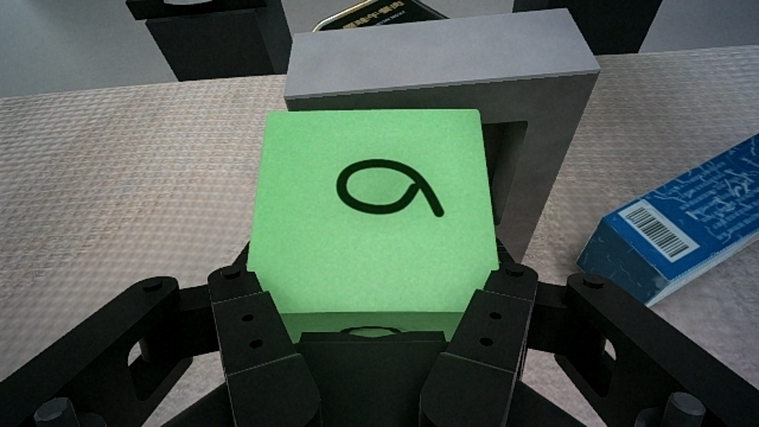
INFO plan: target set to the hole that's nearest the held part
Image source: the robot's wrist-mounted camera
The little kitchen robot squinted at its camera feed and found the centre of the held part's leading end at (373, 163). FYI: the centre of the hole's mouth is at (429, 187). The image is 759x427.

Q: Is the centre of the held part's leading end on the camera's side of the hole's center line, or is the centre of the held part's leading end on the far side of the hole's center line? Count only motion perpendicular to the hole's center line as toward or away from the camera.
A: camera's side
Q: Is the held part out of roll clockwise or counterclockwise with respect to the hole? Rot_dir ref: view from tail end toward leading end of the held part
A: clockwise
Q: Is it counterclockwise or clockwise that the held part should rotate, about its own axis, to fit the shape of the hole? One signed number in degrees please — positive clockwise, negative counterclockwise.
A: -5
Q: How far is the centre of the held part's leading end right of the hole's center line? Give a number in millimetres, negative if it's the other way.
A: -23.4
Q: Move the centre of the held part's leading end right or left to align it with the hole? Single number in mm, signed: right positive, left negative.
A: +23.4
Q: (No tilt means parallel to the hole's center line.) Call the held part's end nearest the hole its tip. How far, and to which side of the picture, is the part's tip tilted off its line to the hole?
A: 2° to the right
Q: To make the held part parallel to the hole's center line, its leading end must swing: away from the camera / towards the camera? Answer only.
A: away
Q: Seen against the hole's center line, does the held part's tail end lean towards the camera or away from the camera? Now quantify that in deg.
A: 10° away
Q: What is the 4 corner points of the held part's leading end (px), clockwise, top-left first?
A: (264, 107), (479, 106), (448, 202), (301, 202)
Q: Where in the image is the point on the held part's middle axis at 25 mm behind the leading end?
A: (373, 219)
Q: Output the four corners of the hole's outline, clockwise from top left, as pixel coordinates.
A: (335, 135), (529, 120), (499, 226), (358, 235)
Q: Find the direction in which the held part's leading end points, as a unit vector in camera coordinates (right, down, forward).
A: [0.00, -0.90, 0.43]
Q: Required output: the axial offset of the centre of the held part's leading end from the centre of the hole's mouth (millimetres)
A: 6.5
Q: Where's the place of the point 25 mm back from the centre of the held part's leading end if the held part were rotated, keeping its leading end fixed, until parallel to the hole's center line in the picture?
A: (374, 213)
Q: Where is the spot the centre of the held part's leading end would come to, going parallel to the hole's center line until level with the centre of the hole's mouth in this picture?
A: (373, 152)
